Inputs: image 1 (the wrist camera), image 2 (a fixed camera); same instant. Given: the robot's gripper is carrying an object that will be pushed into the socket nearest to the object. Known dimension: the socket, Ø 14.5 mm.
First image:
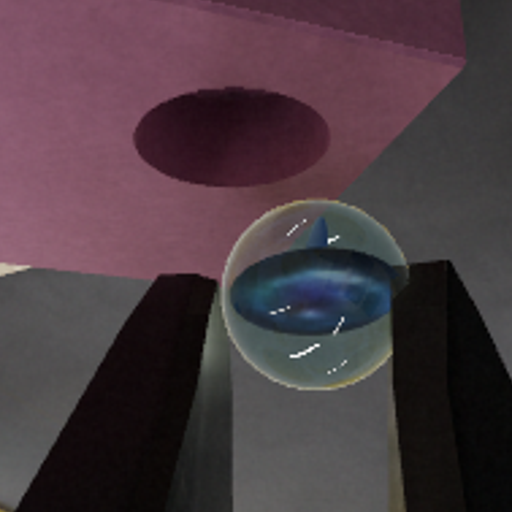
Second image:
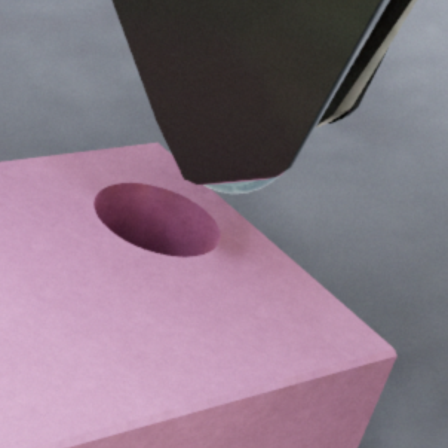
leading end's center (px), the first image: [311, 216]
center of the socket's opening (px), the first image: [232, 142]
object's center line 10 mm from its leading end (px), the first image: [318, 331]
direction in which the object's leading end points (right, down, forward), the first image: [-0.06, -0.85, 0.53]
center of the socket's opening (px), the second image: [157, 219]
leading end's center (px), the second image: [225, 187]
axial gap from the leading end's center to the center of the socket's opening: 4.4 mm
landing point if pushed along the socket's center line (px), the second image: [213, 219]
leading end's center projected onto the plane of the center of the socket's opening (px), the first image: [308, 166]
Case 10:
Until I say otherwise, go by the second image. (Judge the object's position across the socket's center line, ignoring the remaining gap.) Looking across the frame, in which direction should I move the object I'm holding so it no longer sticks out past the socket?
To the left.
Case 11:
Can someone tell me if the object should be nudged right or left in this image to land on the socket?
It should be nudged left.
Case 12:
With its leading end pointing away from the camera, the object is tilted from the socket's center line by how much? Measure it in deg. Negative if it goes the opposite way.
-3
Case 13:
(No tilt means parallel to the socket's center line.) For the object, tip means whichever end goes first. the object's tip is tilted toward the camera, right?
yes
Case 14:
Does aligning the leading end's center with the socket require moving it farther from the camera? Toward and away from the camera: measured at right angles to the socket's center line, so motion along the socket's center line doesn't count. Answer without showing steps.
no
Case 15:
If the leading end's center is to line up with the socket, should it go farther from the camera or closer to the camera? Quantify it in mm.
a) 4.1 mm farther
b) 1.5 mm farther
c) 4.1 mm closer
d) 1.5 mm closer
c
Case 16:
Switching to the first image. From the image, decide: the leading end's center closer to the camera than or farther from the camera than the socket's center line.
farther
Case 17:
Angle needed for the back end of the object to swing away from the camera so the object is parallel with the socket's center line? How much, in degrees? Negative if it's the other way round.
9
